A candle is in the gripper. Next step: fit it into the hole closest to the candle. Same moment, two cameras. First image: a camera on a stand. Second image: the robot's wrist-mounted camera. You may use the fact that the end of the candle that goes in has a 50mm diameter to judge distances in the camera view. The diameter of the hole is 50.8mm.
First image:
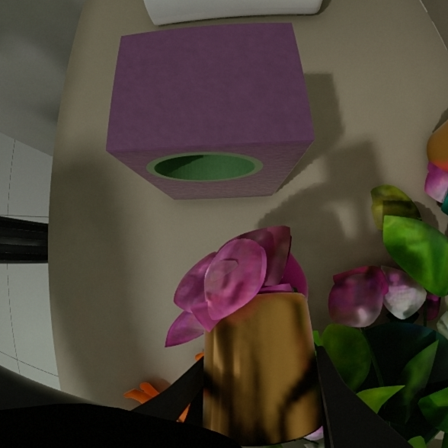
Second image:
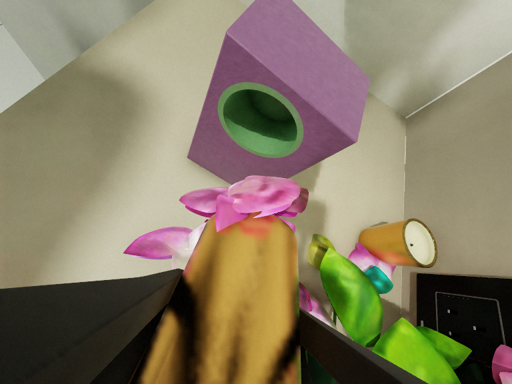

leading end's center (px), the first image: (255, 301)
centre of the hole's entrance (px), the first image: (204, 169)
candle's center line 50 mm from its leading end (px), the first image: (262, 403)
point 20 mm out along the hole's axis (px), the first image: (205, 209)
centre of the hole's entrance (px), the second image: (258, 126)
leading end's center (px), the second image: (251, 234)
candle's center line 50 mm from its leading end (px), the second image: (224, 360)
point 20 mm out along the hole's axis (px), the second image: (246, 149)
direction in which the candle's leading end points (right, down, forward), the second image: [0.17, -0.71, 0.69]
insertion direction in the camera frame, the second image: [0.37, -0.82, 0.43]
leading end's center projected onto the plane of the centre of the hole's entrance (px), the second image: (289, 144)
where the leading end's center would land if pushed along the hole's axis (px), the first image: (250, 165)

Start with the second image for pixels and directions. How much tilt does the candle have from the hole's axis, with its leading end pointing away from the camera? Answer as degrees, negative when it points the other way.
18.9

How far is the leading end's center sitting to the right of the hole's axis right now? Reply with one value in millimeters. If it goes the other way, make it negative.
23.0

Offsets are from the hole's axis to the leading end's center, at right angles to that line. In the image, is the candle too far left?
No

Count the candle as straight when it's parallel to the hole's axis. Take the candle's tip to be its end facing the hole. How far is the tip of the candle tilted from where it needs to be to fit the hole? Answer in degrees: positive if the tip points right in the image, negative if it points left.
-7.3°

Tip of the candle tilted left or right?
Left

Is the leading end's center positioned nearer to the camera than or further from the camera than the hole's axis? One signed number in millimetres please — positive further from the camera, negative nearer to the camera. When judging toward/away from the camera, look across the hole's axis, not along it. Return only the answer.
2.1

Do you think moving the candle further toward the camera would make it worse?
No

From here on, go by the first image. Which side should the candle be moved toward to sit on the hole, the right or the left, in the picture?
left

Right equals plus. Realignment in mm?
-22.7 mm

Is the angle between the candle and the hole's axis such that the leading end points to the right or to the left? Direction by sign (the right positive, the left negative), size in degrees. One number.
-2.1

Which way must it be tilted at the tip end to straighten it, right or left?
right
